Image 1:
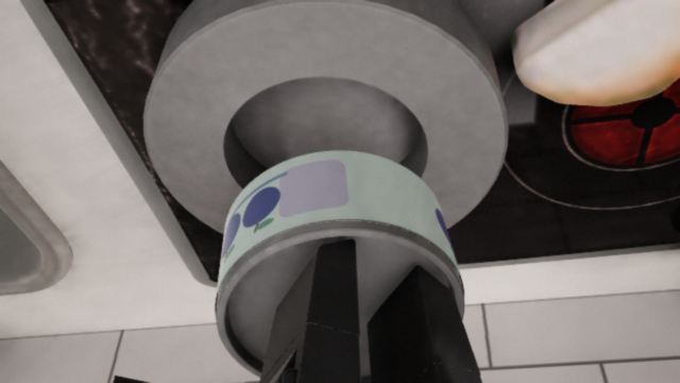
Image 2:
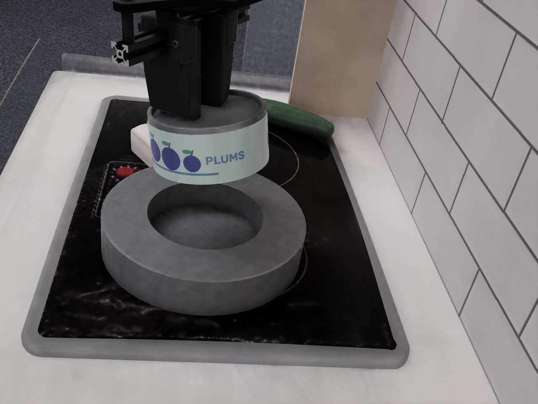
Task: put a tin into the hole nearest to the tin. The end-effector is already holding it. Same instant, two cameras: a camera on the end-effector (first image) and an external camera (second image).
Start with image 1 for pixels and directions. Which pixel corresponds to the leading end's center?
(335, 241)
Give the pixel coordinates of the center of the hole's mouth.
(325, 158)
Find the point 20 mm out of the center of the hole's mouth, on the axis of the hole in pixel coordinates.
(323, 204)
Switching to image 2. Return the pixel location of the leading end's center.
(211, 158)
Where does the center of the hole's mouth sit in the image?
(206, 213)
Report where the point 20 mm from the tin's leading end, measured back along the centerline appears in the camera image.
(208, 124)
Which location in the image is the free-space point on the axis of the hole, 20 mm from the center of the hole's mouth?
(209, 184)
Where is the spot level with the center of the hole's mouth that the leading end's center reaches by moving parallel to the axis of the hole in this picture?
(206, 209)
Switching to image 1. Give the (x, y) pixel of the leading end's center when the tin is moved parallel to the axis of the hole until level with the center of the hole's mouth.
(337, 157)
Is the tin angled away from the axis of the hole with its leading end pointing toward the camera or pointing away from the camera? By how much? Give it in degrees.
11° away
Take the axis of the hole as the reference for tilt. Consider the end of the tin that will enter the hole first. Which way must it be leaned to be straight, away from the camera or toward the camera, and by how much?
Toward the camera, 11°
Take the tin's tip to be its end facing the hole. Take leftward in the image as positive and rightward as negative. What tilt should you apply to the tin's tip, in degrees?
-4°
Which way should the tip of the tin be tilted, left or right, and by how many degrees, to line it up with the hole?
Right, 4 degrees
